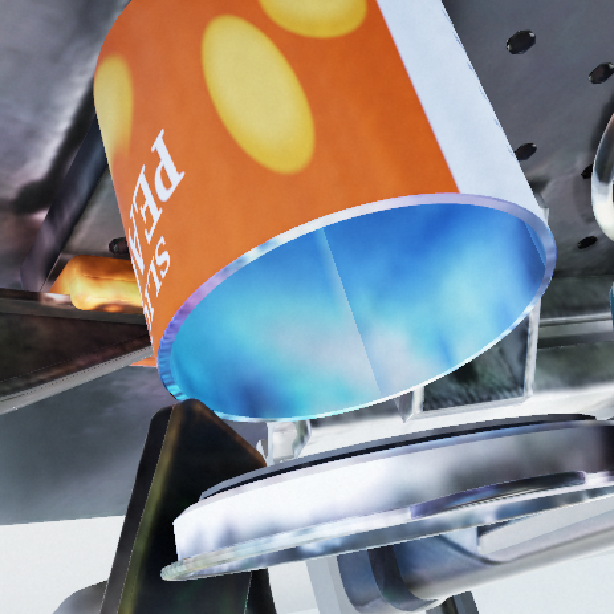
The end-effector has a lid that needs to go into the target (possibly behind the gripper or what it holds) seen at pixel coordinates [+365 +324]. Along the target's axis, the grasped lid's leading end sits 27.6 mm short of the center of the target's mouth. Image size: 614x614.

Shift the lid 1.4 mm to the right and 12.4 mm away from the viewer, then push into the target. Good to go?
No. Swing the lid's tail end 7 deg to the right and 11 deg toward the viewer, pivoting on its leading end. Then make that move, and slide it straight in.
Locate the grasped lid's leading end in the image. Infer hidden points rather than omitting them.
(401, 463)
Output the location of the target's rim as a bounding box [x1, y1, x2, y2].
[169, 200, 546, 415]
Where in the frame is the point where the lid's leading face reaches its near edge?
(384, 437)
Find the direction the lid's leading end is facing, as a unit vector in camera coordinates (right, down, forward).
[-0.20, -0.96, 0.22]
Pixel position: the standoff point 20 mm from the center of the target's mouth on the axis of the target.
(403, 438)
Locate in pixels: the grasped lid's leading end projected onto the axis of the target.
(419, 485)
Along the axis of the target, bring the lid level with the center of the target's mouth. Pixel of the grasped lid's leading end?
(343, 290)
